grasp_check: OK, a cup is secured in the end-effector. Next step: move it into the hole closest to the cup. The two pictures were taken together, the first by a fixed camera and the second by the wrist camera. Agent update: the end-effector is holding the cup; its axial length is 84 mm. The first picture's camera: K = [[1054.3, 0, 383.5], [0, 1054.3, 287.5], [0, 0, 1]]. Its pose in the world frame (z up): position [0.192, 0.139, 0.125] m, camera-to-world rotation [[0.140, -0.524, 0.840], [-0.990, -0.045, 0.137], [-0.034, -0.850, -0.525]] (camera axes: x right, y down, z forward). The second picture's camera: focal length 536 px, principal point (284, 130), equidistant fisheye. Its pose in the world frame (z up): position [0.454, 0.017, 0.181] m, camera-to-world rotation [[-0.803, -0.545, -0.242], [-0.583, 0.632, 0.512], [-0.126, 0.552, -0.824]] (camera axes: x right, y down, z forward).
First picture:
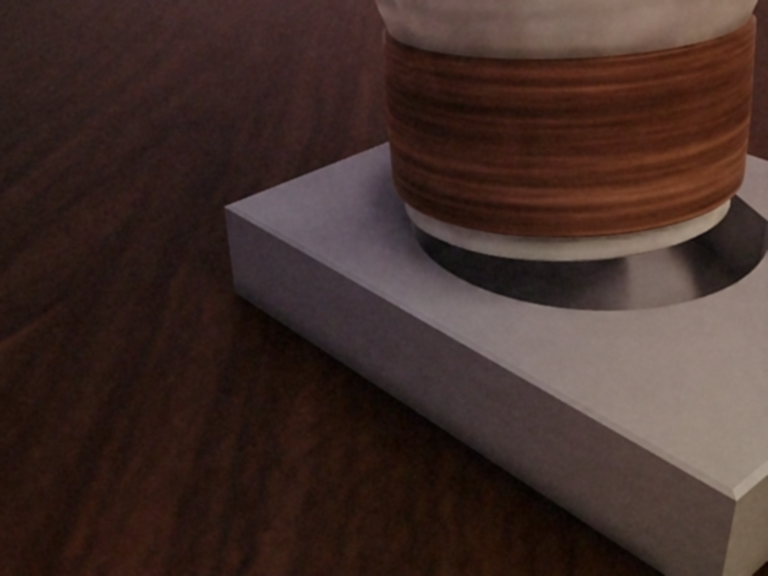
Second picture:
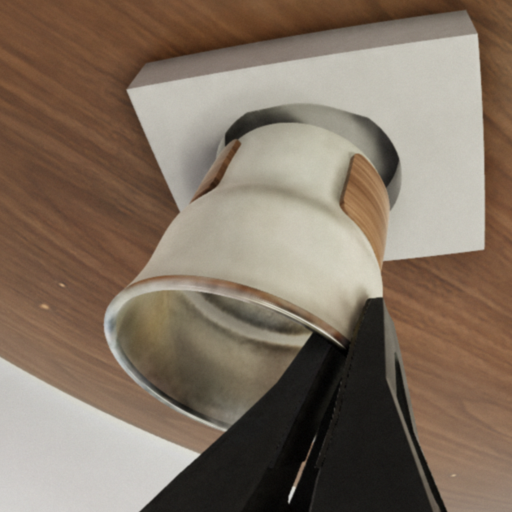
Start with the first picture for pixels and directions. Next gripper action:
Swing the cup's rear end 3° right and 6° toward the camera, pivoting on its leading end. Move the cup 4.7 mm right and 1.2 mm away from the camera. Then guide it straight in.
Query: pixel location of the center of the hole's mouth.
(586, 215)
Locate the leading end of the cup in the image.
(563, 200)
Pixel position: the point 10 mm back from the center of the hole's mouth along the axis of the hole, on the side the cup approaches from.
(589, 171)
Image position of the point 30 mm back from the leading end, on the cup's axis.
(563, 53)
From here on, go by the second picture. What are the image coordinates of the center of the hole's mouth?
(307, 179)
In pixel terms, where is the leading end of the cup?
(301, 193)
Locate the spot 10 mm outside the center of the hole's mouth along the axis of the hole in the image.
(304, 196)
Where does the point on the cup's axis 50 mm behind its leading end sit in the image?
(265, 290)
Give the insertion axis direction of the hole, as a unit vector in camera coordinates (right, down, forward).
[0.13, -0.55, 0.82]
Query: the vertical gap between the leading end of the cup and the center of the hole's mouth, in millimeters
3.8 mm
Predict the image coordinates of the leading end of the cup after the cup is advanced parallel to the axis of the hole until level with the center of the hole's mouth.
(302, 187)
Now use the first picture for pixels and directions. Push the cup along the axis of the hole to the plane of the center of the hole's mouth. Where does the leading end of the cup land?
(562, 216)
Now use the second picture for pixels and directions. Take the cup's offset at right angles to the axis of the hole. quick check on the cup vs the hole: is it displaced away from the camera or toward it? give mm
away from the camera, 4.6 mm
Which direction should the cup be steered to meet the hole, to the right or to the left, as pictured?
It should be steered to the right.
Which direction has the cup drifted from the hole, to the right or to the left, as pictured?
It has drifted to the left.
